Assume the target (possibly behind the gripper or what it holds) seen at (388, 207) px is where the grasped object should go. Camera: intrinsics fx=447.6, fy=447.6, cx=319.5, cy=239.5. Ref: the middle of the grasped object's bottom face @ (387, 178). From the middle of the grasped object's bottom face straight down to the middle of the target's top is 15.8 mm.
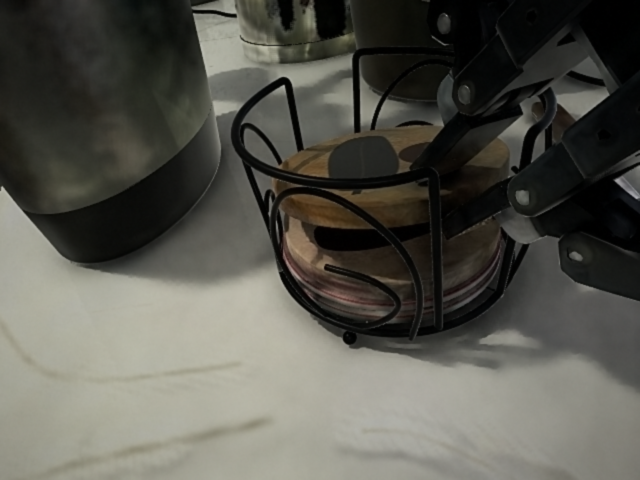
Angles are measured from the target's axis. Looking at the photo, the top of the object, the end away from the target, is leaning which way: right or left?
left
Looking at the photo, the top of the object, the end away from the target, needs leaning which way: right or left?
right
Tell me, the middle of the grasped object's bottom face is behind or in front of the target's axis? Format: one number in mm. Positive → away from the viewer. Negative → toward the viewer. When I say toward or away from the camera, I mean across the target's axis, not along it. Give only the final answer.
0.6
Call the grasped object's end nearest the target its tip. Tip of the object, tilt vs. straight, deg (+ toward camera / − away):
11°
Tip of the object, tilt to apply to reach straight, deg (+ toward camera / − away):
-11°
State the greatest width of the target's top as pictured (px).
218
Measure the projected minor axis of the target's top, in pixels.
128
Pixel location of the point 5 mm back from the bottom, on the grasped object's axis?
(386, 167)
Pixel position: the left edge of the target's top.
(283, 212)
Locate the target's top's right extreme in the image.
(500, 203)
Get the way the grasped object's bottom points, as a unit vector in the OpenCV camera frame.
[0.16, 0.88, 0.45]
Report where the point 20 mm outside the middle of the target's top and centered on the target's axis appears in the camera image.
(387, 170)
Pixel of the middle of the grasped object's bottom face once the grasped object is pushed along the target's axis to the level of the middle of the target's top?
(388, 207)
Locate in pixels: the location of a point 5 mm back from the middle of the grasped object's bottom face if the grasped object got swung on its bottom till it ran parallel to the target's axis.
(386, 168)
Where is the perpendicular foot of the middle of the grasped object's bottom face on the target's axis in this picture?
(387, 178)
